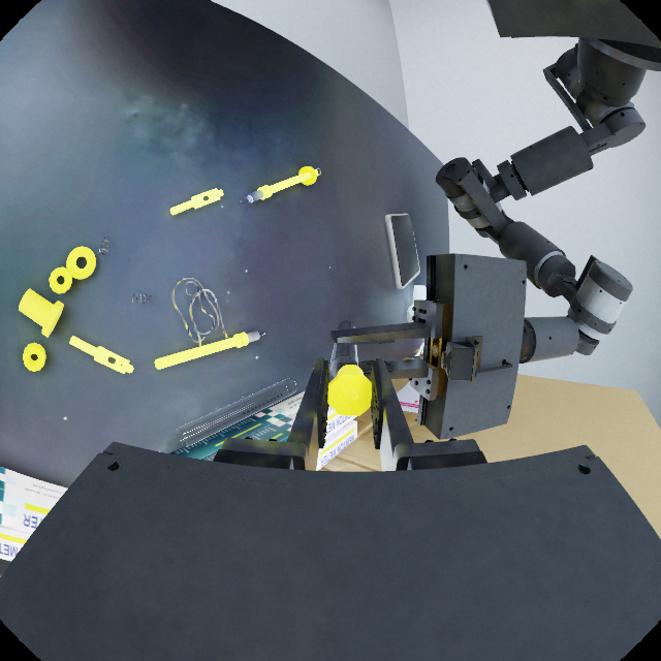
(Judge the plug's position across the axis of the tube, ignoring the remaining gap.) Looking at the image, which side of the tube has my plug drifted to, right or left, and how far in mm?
Right, 4.1 mm
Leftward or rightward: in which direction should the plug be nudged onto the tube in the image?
Leftward
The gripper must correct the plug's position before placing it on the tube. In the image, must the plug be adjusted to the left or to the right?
To the left
